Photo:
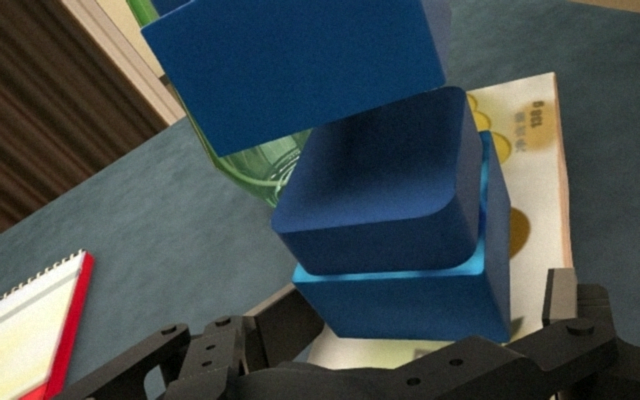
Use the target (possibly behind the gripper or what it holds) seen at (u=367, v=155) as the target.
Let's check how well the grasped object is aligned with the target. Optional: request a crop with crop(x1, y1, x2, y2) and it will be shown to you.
crop(120, 0, 500, 380)
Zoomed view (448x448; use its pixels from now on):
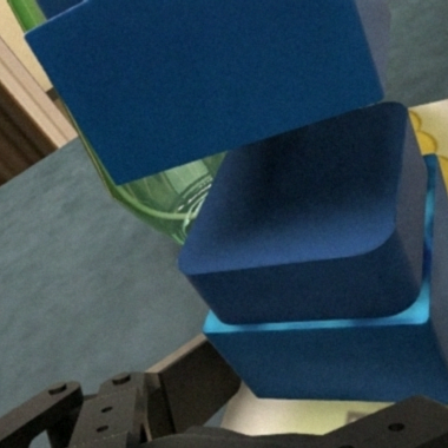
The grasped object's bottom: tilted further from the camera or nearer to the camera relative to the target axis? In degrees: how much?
8.7° nearer
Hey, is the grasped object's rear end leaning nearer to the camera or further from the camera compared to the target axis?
Further
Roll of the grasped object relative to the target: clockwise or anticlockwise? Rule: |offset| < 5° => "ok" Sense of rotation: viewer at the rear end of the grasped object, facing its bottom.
Anticlockwise
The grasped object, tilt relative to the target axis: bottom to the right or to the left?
Left
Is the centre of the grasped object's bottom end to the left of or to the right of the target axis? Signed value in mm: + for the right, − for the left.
4.1
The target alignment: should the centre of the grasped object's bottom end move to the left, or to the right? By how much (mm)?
4.1 mm left
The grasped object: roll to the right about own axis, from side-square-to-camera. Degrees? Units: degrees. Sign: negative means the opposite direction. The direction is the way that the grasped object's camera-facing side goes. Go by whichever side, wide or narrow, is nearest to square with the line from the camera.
-19.2
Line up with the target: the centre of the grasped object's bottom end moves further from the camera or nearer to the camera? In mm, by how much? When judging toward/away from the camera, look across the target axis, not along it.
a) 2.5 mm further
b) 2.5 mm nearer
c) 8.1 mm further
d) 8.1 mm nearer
d
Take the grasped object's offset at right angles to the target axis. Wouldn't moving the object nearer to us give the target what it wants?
Yes
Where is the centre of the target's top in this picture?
[291, 182]
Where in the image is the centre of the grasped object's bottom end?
[264, 93]
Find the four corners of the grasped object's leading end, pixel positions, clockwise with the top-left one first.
[197, 89], [391, 13], [385, 100], [113, 187]
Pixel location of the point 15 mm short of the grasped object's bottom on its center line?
[240, 37]
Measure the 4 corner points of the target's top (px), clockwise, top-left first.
[229, 141], [410, 93], [393, 250], [166, 276]
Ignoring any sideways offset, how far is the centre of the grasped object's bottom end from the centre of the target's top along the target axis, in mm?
23.0 mm
